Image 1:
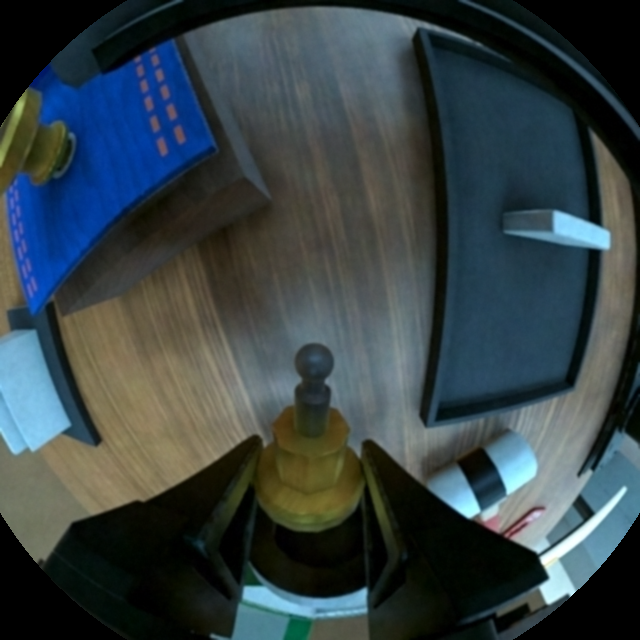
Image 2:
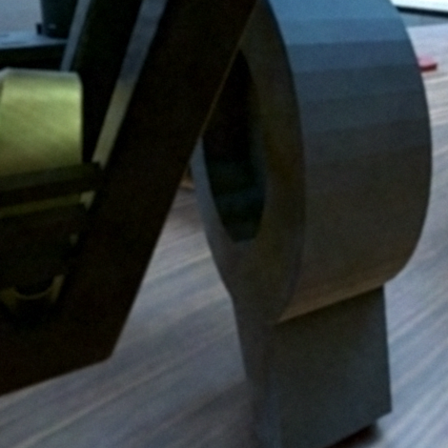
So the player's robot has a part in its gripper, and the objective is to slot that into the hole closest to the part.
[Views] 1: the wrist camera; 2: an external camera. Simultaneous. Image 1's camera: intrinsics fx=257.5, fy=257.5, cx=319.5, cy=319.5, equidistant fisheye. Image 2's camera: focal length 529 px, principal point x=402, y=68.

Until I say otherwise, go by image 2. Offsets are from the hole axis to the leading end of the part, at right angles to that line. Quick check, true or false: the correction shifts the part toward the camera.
False
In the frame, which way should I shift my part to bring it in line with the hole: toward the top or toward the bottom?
top
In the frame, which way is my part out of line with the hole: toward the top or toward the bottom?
bottom
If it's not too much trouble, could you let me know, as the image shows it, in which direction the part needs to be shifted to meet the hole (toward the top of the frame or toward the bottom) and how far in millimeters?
Toward the top of the frame, 5.8 mm
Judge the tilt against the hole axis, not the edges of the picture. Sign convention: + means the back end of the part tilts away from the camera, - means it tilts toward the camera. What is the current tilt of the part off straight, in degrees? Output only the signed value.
-3
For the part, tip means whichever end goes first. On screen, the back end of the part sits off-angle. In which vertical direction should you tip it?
Down
